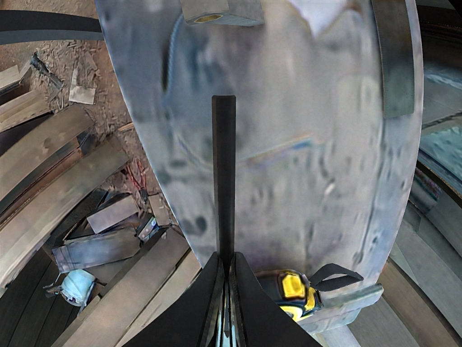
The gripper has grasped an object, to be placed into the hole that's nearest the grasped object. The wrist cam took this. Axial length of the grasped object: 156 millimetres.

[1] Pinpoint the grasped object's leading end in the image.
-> (223, 94)
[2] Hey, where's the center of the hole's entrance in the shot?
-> (208, 18)
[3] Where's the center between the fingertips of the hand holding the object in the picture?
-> (225, 263)
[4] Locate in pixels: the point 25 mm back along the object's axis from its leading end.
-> (224, 170)
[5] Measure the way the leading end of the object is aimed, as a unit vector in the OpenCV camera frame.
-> [0.00, -0.91, -0.41]
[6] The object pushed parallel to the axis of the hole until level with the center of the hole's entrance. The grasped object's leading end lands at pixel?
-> (206, 15)
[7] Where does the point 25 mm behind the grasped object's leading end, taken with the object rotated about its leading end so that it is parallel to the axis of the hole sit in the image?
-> (238, 166)
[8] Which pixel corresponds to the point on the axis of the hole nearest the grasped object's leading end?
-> (224, 92)
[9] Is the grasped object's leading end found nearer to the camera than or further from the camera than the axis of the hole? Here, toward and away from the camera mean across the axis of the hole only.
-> Nearer
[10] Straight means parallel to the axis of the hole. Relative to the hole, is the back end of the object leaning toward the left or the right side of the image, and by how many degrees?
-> Toward the left side, 11 degrees
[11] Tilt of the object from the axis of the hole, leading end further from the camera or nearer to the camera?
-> Further
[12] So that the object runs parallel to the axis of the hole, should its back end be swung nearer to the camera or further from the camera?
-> Further
